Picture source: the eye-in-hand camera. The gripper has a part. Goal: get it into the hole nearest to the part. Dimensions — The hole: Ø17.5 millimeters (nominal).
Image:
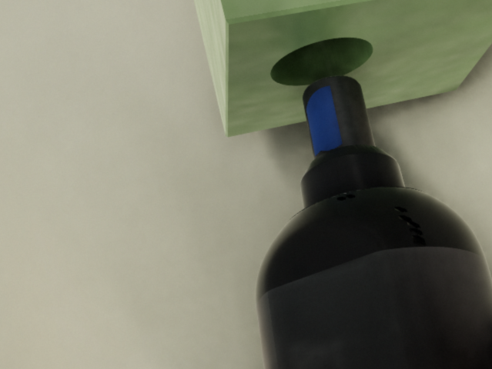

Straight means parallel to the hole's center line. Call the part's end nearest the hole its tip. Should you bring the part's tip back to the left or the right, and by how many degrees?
The left, 3°

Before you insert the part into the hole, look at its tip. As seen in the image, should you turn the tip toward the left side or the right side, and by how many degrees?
The left side, 3 degrees

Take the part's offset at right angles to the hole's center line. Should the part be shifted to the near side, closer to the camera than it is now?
Yes

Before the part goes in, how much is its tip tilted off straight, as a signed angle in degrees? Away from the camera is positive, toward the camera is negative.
+12°

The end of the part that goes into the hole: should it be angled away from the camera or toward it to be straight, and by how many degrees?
Toward the camera, 12°
